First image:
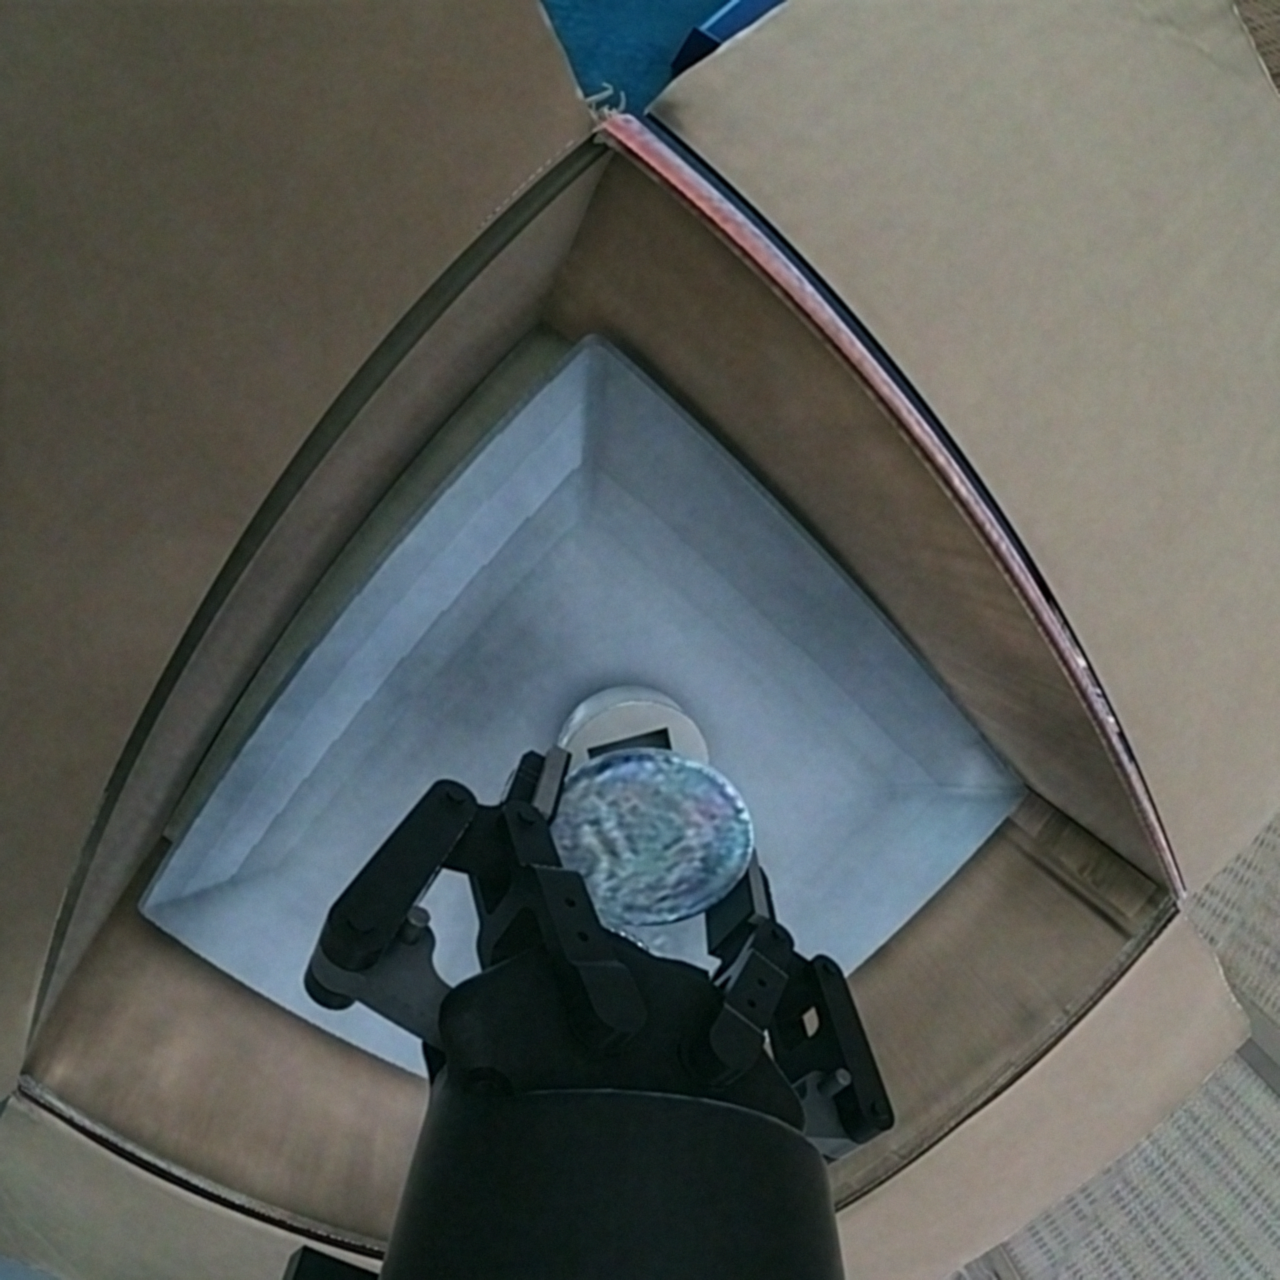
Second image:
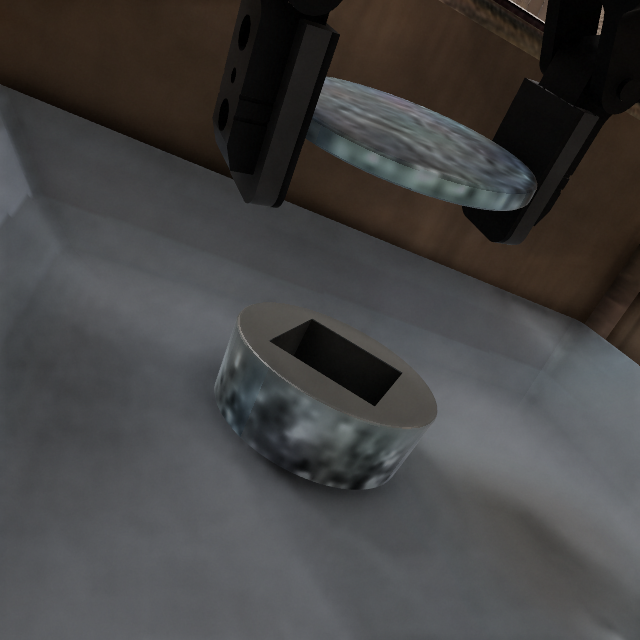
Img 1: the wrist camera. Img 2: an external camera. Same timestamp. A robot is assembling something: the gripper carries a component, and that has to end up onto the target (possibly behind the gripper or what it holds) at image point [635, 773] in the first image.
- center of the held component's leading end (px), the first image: (645, 840)
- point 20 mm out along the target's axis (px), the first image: (646, 799)
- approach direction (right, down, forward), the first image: [-0.20, -0.28, 0.94]
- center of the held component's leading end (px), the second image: (401, 146)
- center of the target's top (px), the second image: (340, 357)
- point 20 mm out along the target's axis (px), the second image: (373, 295)
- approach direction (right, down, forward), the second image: [-0.42, 0.85, 0.32]
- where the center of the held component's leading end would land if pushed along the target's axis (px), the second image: (302, 345)
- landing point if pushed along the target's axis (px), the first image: (613, 757)
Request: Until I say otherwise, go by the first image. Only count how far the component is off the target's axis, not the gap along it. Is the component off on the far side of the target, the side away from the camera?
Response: No
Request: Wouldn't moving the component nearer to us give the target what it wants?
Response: No
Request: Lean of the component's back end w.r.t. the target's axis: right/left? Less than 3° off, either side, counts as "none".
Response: left
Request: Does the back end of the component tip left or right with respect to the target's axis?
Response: left
